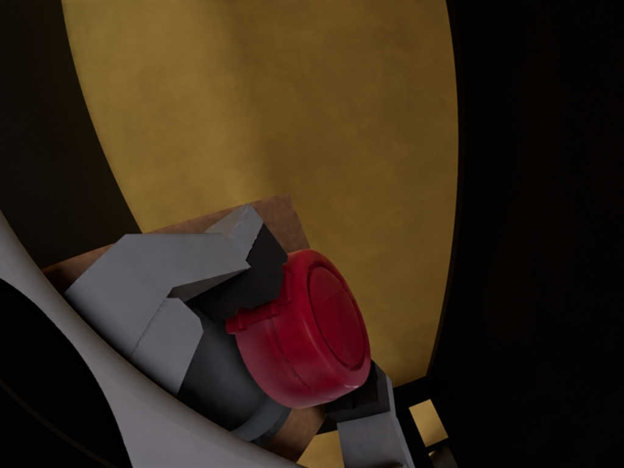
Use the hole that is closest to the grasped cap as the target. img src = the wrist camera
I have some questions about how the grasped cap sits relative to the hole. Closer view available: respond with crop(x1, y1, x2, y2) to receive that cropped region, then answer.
crop(70, 98, 440, 468)
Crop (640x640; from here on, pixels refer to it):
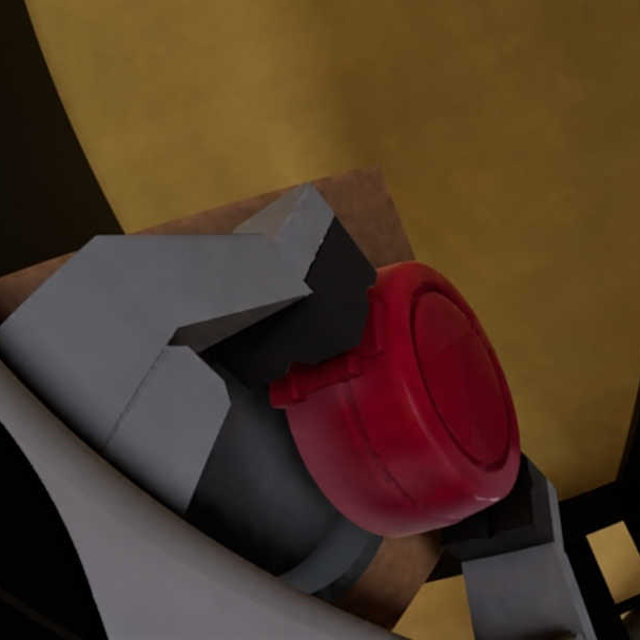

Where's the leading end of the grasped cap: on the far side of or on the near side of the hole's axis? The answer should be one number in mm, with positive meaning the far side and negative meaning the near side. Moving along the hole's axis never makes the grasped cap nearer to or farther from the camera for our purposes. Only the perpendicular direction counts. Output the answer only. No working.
10.7

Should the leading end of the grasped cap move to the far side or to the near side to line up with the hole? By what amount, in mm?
10.7 mm to the near side

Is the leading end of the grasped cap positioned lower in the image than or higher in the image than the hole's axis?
higher

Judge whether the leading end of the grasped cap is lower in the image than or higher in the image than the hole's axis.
higher

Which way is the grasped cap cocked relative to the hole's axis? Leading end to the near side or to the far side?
near side

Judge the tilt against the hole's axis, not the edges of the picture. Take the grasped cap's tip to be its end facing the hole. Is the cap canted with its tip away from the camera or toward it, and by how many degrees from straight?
Tip toward the camera, 6.6°

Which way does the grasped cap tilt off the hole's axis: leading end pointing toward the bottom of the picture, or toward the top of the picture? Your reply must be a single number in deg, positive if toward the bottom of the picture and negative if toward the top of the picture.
13.9

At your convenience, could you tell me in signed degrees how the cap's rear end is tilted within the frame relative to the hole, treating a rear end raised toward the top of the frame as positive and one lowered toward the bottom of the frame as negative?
+13.9°
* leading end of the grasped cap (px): [368, 408]
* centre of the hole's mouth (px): [291, 464]
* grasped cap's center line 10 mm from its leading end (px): [419, 390]
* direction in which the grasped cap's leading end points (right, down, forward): [-0.84, 0.45, 0.32]
